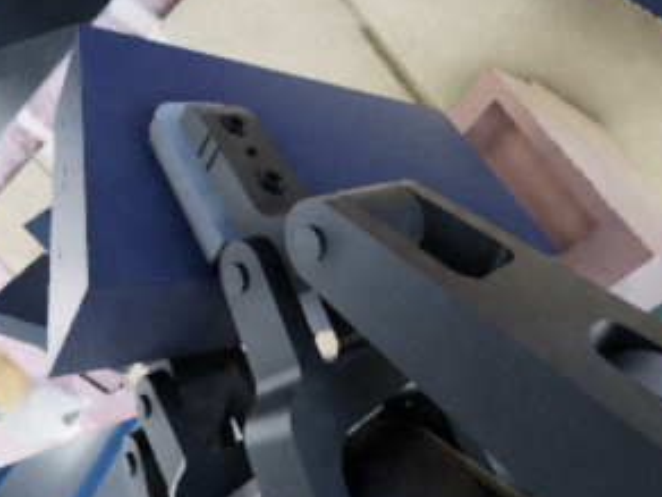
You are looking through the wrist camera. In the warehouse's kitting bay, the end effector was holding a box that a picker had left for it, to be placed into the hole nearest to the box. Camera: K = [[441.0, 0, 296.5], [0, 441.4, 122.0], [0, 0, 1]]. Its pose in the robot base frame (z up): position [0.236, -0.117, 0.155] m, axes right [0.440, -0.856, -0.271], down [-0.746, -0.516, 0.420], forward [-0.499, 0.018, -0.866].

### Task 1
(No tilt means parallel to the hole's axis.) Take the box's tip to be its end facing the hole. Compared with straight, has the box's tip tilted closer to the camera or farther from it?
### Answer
Farther from the camera.
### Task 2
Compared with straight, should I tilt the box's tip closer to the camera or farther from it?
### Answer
Closer to the camera.
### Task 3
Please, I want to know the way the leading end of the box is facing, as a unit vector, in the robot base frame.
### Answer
[-0.03, -0.76, -0.65]
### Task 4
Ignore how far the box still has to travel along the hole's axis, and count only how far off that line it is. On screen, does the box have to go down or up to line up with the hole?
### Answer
Up
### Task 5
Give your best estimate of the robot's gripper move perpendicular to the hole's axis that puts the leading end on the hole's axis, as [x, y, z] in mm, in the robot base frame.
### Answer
[7.5, 5.1, -10.7]
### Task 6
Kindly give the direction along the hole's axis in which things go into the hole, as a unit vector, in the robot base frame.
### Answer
[0.00, -0.90, -0.43]
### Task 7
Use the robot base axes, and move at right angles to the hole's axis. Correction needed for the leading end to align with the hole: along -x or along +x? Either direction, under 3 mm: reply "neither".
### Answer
+x
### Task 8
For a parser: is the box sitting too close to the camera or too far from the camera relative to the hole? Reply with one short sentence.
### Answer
It is too close to the camera.
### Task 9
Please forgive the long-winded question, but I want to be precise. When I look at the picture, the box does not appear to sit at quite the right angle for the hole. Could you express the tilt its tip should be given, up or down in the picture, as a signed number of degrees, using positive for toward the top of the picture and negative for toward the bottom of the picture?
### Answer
-7°
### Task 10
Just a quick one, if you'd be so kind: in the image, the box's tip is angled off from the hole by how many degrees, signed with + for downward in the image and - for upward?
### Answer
-7°
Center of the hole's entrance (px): x=507, y=181
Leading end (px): x=465, y=198
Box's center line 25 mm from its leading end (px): x=427, y=196
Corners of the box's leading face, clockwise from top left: x=442, y=109, x=561, y=254, x=492, y=303, x=398, y=159
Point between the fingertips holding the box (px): x=171, y=190
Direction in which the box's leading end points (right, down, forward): [0.81, 0.14, 0.57]
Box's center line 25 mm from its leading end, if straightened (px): x=419, y=184
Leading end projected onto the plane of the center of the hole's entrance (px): x=509, y=211
